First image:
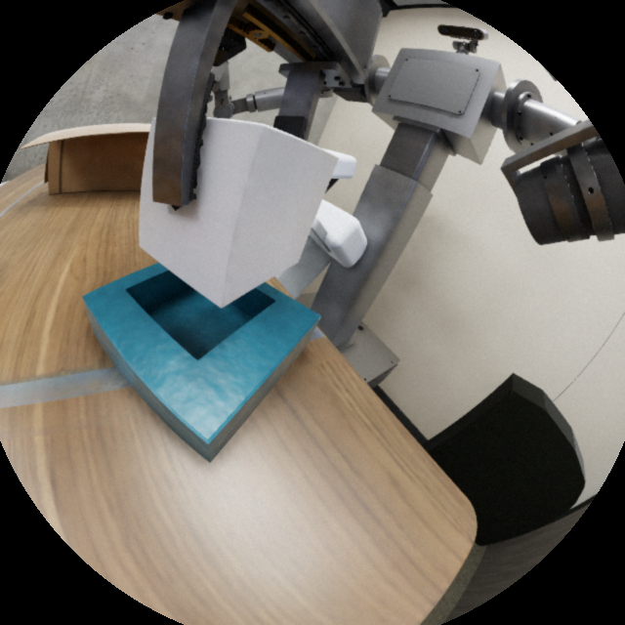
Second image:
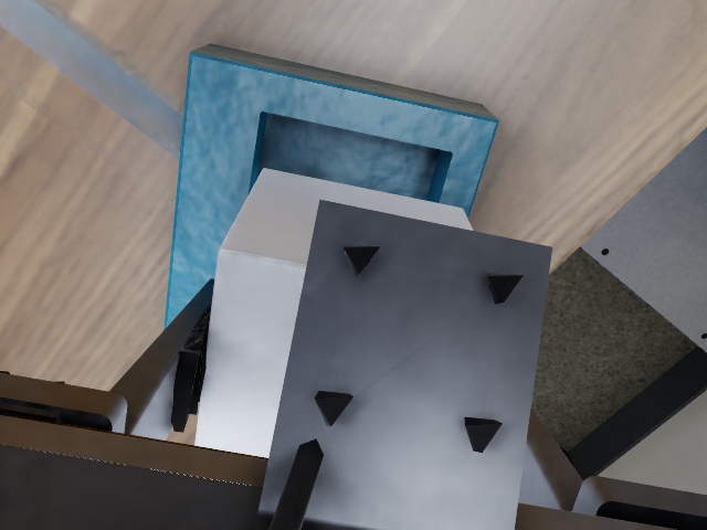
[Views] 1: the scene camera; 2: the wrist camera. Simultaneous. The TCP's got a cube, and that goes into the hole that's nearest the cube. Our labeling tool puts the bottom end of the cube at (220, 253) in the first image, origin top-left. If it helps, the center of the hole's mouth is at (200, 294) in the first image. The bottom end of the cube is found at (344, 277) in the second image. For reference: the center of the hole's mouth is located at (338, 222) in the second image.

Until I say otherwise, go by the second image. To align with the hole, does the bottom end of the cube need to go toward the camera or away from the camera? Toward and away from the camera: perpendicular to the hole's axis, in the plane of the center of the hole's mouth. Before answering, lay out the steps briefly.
The second image: leading end at (344, 277), hole at (338, 222)
The first image: leading end at (220, 253), hole at (200, 294)
Let g be the gap along the axis, d the offset away from the second image's camera, and s the offset to the right in the second image
s ≈ 3.0 mm
In the second image it looks 18.6 mm out along the axis: 0.36 g + 0.93 d - 0.02 s = 18.6
In the first image it looks 22.9 mm out along the axis: 0.8 g - 0.36 d + 0.49 s = 22.9
Solving: g = 30.5 mm, d = 8.3 mm
Final answer: Toward

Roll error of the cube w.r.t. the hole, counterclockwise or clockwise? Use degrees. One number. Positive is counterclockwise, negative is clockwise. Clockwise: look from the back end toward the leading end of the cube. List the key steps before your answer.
Across its leading end, its midline runs from (249, 259) to (437, 295)
Matched to the hole, that would run from (249, 259) to (437, 296)
So it's rolled about 0°
Final answer: 0

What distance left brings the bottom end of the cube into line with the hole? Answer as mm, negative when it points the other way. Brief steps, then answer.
Leading end at (344, 277), hole at (338, 222)
Gap along the axis ≈ 30.6 mm
Pushed straight in, it lands at (345, 242)
Its miss has a component of 7.9 px right
Scale that way ≈ 2.61 px/mm
Offset = 7.9 / 2.61 = 3.0 mm
Final answer: +3.0

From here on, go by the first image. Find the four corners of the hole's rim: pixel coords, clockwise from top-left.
(125, 289), (205, 256), (276, 300), (197, 360)

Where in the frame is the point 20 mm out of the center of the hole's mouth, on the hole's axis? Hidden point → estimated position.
(203, 266)

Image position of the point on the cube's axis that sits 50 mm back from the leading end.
(241, 160)

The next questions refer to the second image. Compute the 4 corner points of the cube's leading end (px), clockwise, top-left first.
(262, 166), (463, 207), (414, 372), (237, 340)

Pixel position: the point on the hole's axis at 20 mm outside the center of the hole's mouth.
(337, 242)

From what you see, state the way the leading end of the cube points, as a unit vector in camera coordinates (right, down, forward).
[0.01, -0.42, 0.91]

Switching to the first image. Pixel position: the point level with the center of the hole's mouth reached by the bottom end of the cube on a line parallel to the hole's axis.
(213, 298)
